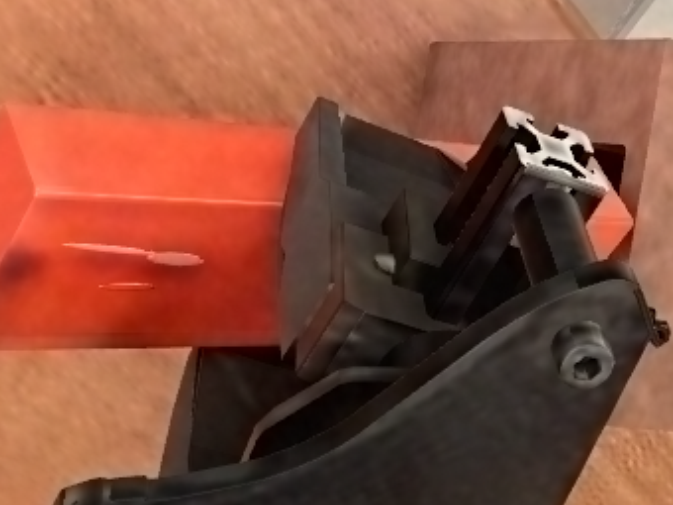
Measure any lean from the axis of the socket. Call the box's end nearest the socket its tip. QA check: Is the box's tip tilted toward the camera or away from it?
The tip is tilted 6° away from the camera.
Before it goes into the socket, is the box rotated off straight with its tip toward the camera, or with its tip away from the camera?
It's rotated with its tip away from the camera.
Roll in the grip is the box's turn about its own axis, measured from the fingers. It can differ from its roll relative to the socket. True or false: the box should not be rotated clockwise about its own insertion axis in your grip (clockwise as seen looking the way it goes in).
True
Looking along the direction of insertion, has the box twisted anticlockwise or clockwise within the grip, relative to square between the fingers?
clockwise
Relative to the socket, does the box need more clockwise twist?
No.
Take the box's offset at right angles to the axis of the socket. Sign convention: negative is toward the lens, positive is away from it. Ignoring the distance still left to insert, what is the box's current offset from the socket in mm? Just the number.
-2.1
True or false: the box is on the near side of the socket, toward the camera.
True
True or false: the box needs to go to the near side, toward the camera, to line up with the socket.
False
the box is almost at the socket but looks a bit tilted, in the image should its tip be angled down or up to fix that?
its tip should be angled down.
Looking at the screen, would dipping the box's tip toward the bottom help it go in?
Yes
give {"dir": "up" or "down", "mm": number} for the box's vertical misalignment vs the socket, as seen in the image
{"dir": "down", "mm": 1.7}
